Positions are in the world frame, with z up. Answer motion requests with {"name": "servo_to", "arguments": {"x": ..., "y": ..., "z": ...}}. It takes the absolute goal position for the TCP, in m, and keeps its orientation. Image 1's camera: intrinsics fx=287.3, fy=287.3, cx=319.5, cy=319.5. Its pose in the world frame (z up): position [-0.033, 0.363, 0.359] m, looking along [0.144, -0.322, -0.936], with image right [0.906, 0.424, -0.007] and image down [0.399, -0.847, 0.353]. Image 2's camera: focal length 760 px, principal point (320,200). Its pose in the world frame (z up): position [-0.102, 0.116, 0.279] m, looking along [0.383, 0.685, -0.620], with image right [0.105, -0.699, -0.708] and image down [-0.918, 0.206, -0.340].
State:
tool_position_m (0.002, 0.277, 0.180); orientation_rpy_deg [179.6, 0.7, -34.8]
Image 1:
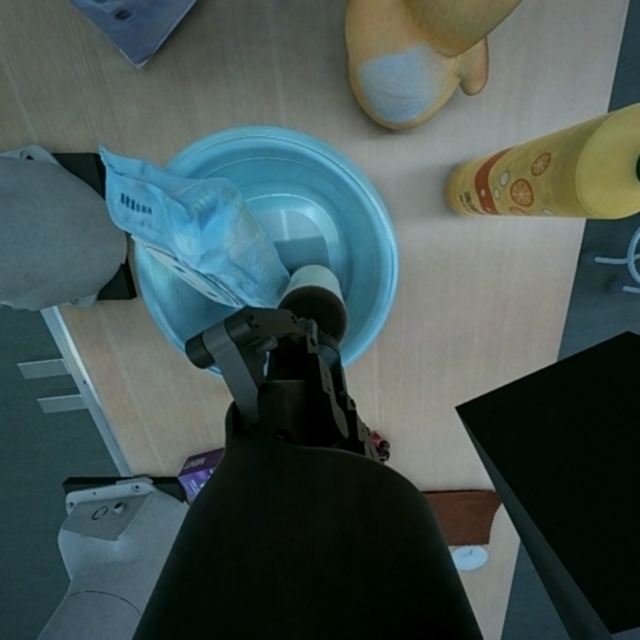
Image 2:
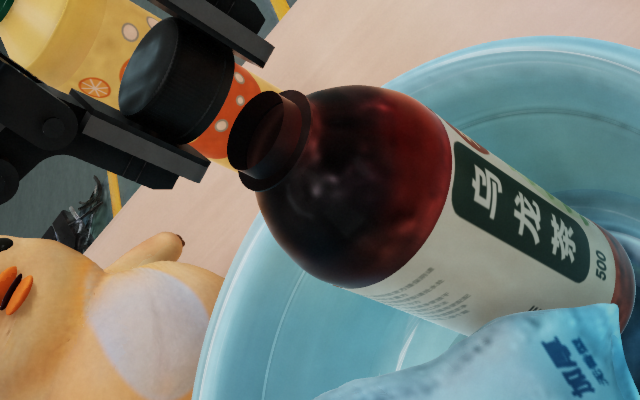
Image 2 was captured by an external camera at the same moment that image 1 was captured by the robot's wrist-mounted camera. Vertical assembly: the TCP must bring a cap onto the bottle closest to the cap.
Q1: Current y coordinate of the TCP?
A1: 0.277

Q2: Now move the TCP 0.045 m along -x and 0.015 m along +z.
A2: {"name": "servo_to", "arguments": {"x": -0.043, "y": 0.277, "z": 0.195}}
